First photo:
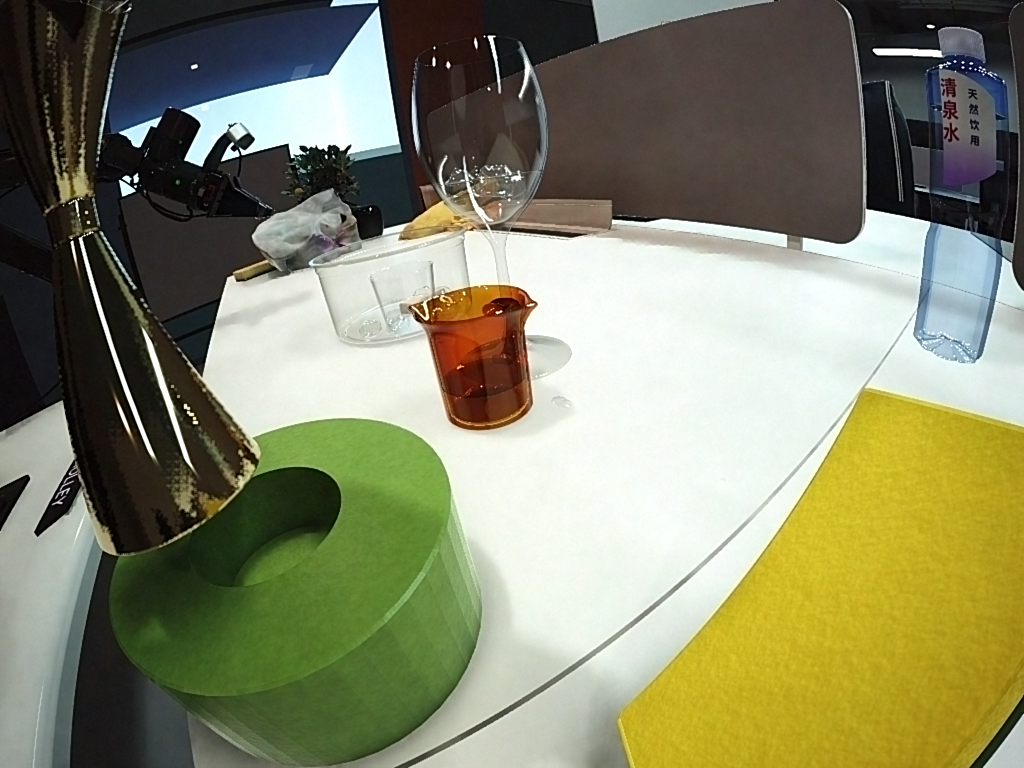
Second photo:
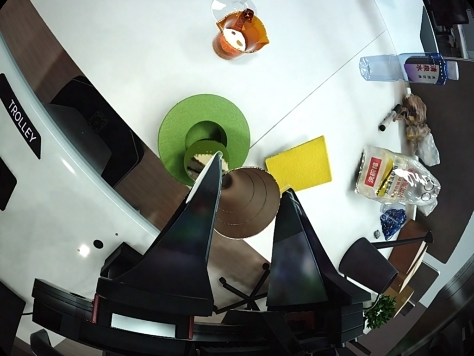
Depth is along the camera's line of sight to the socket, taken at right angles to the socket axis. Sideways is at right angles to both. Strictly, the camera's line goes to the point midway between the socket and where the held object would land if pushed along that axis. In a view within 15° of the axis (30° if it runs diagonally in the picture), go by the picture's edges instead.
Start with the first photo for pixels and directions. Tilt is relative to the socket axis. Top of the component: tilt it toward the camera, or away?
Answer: Toward
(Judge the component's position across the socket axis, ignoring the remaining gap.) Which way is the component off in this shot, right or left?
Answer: It's off to the left.
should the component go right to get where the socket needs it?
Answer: yes
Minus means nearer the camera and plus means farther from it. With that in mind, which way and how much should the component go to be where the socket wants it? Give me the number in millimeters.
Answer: +5.8 mm
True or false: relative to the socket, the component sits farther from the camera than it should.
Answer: False
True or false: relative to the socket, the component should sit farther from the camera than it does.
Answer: True
